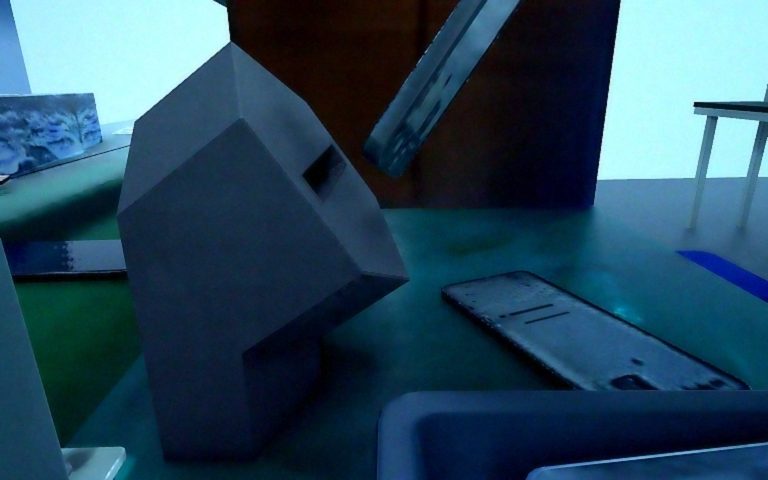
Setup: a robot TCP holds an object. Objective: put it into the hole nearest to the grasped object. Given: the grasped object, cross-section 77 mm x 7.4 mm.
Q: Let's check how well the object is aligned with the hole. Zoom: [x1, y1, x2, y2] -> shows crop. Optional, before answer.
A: [280, 0, 740, 460]
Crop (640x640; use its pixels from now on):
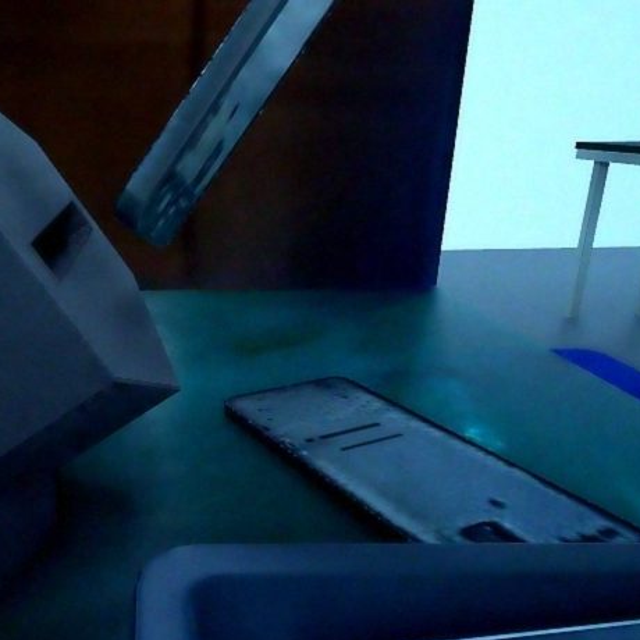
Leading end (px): (140, 236)
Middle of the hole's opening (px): (67, 234)
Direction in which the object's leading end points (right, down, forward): [-0.57, 0.81, 0.12]
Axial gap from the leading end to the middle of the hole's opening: 19 mm
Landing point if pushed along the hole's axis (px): (91, 270)
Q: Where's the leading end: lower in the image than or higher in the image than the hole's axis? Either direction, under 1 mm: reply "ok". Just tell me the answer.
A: Lower
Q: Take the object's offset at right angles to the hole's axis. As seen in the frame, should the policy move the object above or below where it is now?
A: Above
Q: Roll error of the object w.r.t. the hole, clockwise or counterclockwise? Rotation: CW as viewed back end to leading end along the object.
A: Clockwise
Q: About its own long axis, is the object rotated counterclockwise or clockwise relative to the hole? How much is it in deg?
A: 16 degrees clockwise
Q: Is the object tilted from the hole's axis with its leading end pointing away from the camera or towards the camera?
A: Towards
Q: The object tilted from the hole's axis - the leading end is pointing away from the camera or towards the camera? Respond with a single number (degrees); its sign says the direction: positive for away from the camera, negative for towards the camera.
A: -8
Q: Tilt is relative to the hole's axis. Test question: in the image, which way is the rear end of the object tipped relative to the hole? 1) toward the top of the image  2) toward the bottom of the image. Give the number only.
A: 1
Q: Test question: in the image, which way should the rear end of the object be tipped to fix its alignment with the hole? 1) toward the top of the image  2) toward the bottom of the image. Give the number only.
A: 2
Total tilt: 21 degrees
